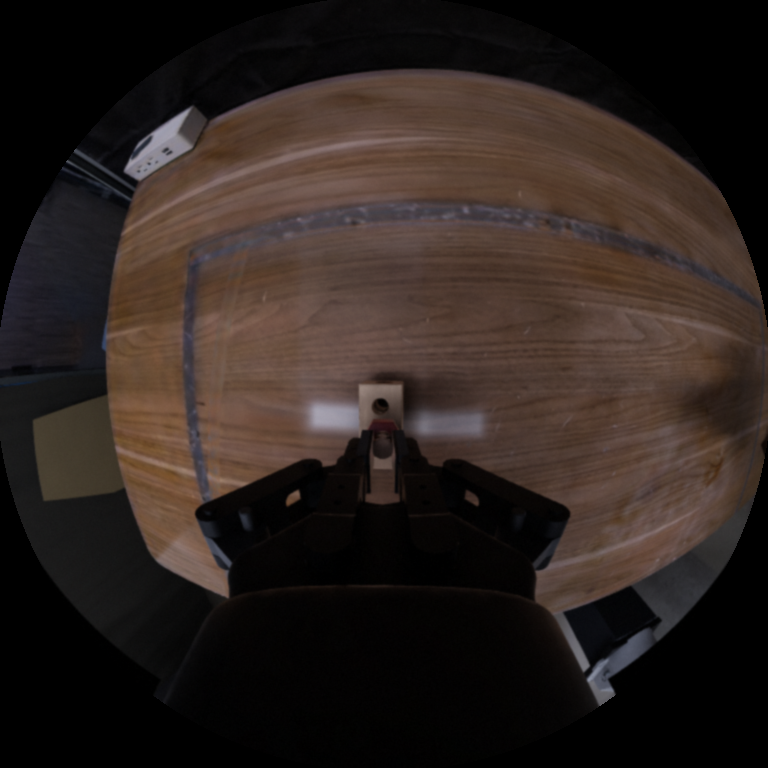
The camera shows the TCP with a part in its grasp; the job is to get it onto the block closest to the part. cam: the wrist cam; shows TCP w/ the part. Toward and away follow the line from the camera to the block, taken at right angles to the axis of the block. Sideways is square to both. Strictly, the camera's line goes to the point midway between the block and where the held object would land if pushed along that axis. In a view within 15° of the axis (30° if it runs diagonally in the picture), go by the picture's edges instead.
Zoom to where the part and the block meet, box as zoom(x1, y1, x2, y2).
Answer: zoom(290, 320, 480, 510)
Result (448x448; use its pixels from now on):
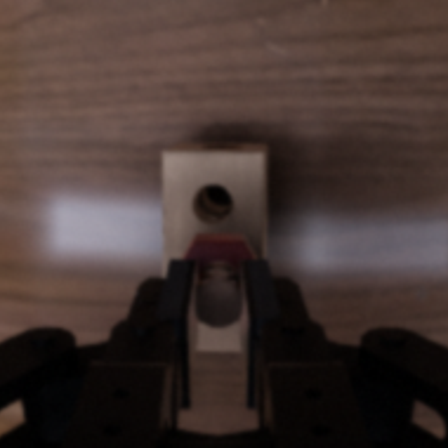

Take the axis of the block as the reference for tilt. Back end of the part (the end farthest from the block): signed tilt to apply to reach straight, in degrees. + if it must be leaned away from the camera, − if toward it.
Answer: 4°

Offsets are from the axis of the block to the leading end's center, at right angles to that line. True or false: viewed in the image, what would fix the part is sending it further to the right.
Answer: False

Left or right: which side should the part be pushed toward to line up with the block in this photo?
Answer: left

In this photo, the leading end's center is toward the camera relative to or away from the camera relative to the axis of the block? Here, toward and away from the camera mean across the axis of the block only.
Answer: Away

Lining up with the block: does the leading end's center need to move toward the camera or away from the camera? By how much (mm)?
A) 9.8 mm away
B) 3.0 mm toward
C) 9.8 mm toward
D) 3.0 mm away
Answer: B

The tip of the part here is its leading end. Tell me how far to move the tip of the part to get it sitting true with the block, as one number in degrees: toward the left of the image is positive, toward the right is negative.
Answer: -5°
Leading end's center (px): x=219, y=271
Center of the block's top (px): x=213, y=255
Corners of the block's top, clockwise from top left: x=161, y=150, x=265, y=150, x=262, y=354, x=164, y=350
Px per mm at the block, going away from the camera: 3.3
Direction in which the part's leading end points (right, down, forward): [0.00, -0.06, 1.00]

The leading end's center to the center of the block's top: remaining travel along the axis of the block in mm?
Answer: Unclear at this size: probably 0 to 10 mm. A closer look would help.
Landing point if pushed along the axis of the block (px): x=220, y=268
